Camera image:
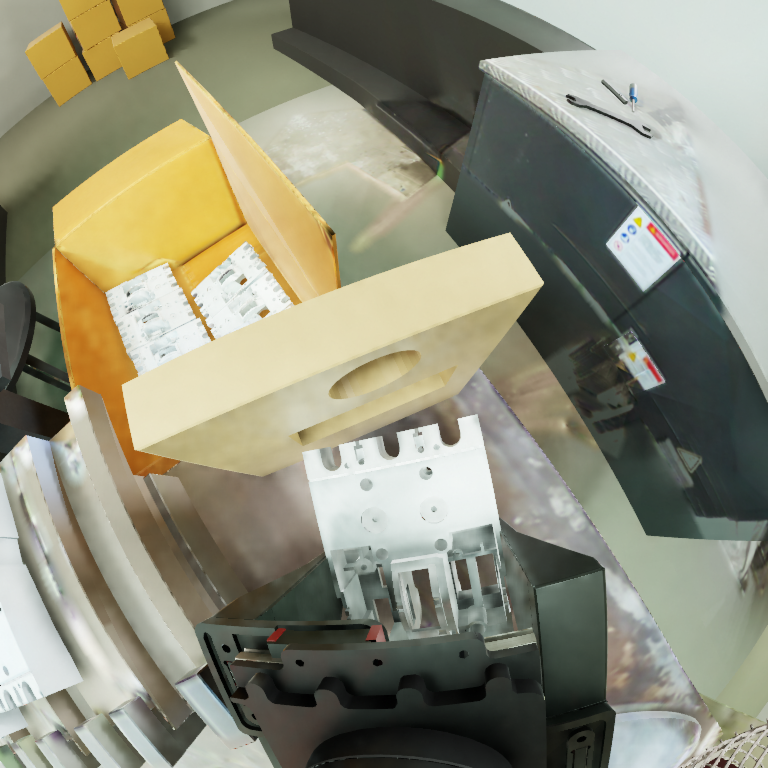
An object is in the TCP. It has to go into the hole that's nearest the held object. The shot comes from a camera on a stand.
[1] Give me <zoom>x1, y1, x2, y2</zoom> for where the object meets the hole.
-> <zoom>180, 290, 550, 660</zoom>
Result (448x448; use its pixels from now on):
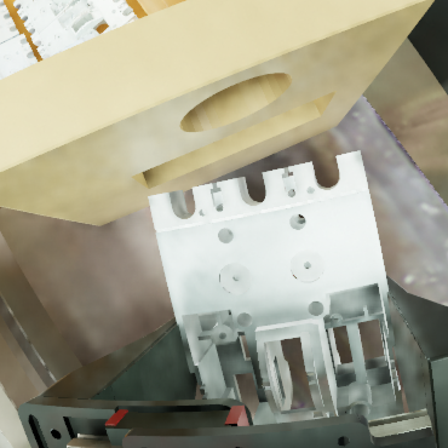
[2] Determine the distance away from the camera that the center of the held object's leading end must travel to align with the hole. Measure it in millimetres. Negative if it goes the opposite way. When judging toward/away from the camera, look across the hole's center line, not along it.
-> -2.5
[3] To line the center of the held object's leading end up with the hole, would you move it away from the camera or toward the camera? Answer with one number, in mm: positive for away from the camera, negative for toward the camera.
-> -2.5
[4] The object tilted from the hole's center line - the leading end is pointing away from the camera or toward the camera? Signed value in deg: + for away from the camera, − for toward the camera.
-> -7
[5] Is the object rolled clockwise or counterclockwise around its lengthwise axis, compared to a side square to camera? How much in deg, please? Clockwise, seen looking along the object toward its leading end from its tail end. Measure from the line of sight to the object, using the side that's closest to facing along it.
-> Counterclockwise, 10°
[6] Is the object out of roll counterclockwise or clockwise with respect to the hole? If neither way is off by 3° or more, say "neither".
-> Counterclockwise
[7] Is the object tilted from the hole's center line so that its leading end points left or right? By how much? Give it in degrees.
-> Right, 12°
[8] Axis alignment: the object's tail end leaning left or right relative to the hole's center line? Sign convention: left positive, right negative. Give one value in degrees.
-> 12
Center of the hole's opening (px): [236, 143]
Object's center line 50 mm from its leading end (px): [285, 303]
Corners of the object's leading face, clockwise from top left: [147, 196], [360, 150], [355, 151], [177, 191]
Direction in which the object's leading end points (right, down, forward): [-0.21, -0.97, 0.14]
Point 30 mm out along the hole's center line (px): [270, 218]
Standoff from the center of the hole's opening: 13.1 mm
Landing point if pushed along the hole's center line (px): [243, 142]
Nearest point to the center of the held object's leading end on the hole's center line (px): [250, 175]
